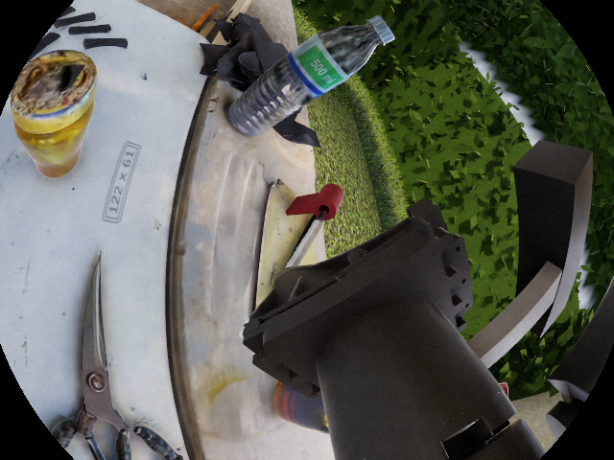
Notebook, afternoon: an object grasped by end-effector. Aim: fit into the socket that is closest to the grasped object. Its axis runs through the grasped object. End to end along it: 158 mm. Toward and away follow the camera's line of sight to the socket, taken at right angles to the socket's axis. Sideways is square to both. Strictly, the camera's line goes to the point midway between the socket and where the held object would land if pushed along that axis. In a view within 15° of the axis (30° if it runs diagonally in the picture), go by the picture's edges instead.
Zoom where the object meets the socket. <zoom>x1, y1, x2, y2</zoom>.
<zoom>260, 150, 360, 250</zoom>
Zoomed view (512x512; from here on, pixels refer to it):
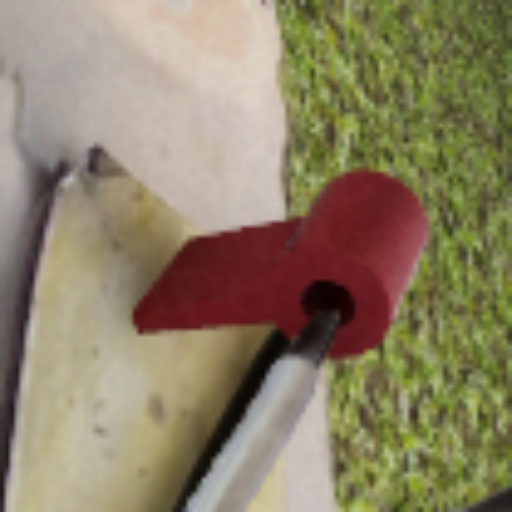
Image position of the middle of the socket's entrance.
(327, 304)
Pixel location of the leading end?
(331, 314)
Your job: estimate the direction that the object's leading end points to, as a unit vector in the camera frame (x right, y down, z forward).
[0.39, -0.60, 0.70]
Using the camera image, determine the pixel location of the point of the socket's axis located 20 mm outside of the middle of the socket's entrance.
(299, 356)
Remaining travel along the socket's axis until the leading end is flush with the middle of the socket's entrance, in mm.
2 mm
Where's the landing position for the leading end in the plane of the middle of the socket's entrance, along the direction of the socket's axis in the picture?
(334, 309)
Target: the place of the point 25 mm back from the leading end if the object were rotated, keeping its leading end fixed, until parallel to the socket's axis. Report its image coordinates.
(296, 381)
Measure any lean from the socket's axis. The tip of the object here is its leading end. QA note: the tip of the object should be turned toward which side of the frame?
Left
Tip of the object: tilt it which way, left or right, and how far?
2° to the left
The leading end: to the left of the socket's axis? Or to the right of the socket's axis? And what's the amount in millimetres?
2 mm right
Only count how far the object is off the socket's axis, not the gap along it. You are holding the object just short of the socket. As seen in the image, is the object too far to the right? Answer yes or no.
Yes
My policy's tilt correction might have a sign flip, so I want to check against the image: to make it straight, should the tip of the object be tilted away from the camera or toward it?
The tip should be tilted away from the camera.
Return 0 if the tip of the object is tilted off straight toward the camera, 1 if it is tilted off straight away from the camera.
0
